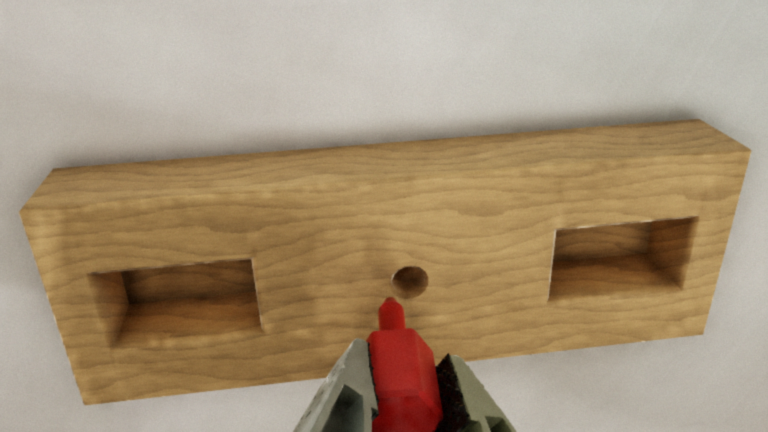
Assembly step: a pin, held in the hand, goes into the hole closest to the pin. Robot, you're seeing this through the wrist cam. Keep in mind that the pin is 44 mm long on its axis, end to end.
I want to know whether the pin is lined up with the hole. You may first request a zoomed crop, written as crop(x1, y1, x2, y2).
crop(300, 230, 470, 400)
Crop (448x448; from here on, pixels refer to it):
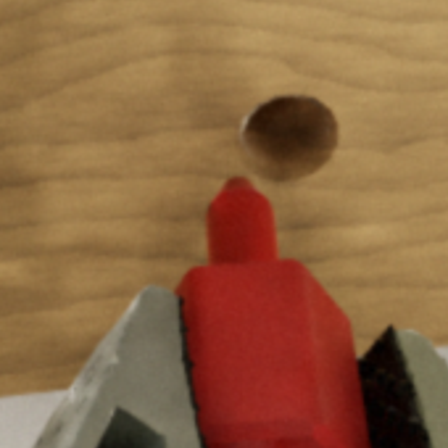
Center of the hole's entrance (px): (287,138)
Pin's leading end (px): (237,188)
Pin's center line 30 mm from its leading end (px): (253,388)
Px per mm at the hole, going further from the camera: 7.8
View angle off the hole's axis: 35 deg
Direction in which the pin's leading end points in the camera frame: [-0.04, -0.47, 0.88]
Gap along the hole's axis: 3.9 mm
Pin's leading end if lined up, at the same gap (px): (293,159)
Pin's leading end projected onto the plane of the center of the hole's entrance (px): (232,166)
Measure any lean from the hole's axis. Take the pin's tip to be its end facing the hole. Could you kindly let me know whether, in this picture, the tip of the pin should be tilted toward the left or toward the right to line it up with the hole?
The tip should be tilted toward the left.
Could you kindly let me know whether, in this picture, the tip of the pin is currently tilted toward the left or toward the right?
The tip is tilted toward the right.
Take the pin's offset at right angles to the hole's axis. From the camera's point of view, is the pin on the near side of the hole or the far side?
The far side.
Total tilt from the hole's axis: 5 deg
